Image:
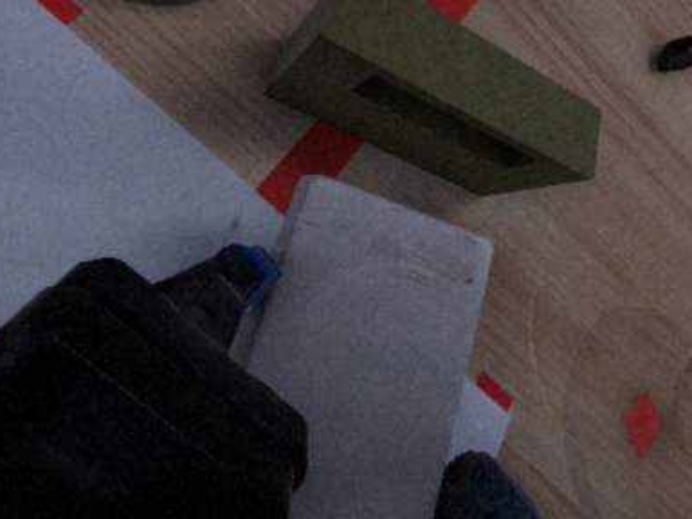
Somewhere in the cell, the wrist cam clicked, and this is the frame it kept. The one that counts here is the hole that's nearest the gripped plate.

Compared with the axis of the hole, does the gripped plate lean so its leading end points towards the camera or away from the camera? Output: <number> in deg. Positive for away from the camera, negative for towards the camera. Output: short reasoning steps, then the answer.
If it were straight, the gripped plate would be seen about 77° from end-on
It's seen about 83° from end-on
Its back end leans 83 - 77 = 6° away from the camera, so its leading end points towards the camera
Final answer: -6
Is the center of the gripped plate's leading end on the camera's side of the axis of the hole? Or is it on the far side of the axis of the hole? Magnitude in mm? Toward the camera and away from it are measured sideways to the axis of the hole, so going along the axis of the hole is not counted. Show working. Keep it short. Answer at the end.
Leading end at (403, 206), hole at (447, 127)
Gap along the axis ≈ 31.6 mm
Pushed straight in, it lands at (430, 112)
Its miss has a component of 9.5 px towards the camera
Scale that way ≈ 1.23 px/mm
Offset = 9.5 / 1.23 = 7.7 mm
Final answer: camera's side, 7.7 mm
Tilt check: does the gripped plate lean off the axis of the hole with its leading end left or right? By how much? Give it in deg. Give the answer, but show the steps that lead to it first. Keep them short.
Leading end at (403, 206)
50 mm back along its center line: (348, 394)
If it were straight, that would be at (349, 398)
The difference has a component of 2.9 px left
At about 3.94 px/mm, that's 2.9 / 3.94 = 0.7 mm
Its back end leans asin(0.7 / 50) = 1° that way, so its leading end points right
Final answer: right, 1°
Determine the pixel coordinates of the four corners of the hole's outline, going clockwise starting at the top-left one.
(350, 90), (373, 74), (539, 161), (506, 169)
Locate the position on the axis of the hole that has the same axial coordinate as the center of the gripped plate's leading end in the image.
(423, 218)
